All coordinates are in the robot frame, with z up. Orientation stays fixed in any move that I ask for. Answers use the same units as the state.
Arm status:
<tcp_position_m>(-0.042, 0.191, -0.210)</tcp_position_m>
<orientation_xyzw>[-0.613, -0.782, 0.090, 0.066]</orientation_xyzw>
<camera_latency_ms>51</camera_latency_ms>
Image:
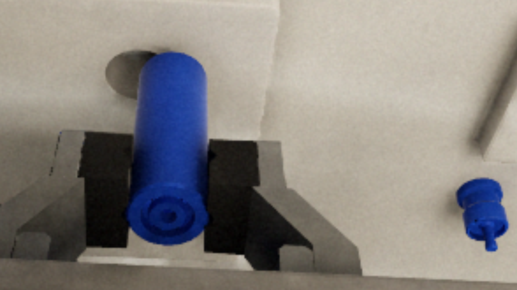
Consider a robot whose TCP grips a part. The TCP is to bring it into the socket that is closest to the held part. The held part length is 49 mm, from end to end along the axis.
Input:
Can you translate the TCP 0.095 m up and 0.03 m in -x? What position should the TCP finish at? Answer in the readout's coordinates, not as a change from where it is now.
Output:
(-0.072, 0.191, -0.115)
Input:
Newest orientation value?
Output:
[-0.613, -0.782, 0.090, 0.066]
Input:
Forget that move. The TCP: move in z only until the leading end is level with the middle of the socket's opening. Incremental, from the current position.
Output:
(0.000, 0.000, -0.005)
